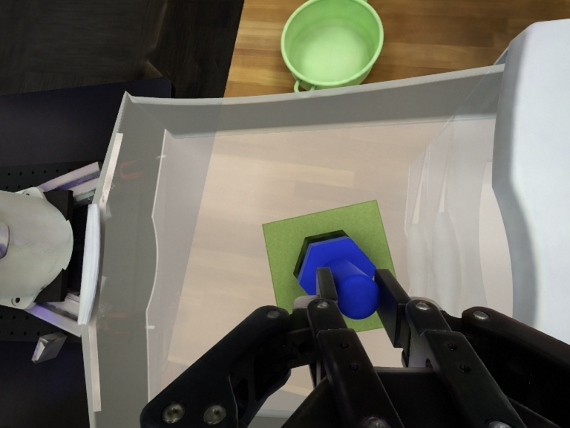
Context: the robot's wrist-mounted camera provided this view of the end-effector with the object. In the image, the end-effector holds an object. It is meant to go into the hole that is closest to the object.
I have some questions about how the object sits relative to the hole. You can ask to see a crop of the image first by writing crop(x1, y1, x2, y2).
crop(250, 200, 390, 340)
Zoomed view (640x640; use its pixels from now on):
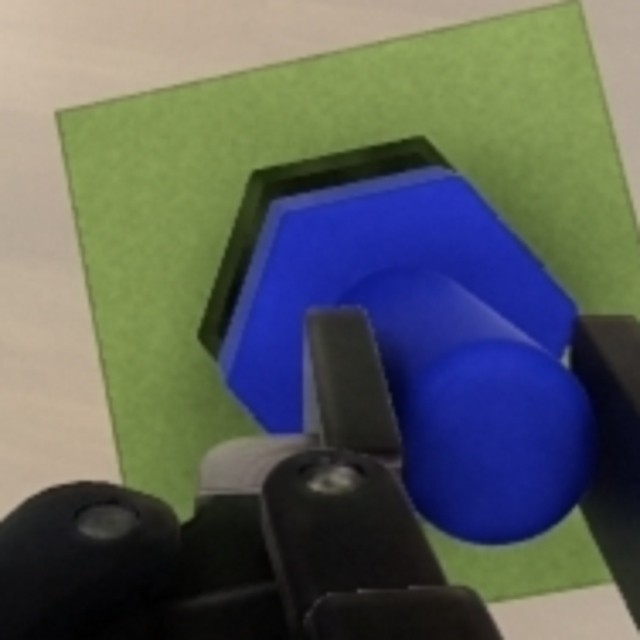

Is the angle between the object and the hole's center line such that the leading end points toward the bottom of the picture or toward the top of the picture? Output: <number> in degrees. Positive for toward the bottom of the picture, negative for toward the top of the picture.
-12

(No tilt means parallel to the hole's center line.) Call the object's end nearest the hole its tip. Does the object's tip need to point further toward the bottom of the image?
Yes

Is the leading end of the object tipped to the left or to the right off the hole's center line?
left

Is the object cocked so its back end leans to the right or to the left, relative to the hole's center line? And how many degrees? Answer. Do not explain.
right, 12 degrees

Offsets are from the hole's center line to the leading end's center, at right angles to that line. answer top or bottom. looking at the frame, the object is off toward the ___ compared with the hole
bottom

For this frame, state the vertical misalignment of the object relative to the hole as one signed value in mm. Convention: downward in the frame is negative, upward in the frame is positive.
-3 mm

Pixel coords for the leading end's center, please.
[383, 326]

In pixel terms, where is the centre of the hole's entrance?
[370, 304]

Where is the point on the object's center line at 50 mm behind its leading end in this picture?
[484, 431]

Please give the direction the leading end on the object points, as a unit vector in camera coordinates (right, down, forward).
[-0.06, -0.05, 1.00]

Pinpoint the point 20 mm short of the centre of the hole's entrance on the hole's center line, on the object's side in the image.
[369, 306]

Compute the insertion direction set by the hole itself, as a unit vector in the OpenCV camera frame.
[0.15, 0.16, 0.98]

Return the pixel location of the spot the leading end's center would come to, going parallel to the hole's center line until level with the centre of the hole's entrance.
[383, 324]

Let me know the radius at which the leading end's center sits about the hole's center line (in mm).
4 mm
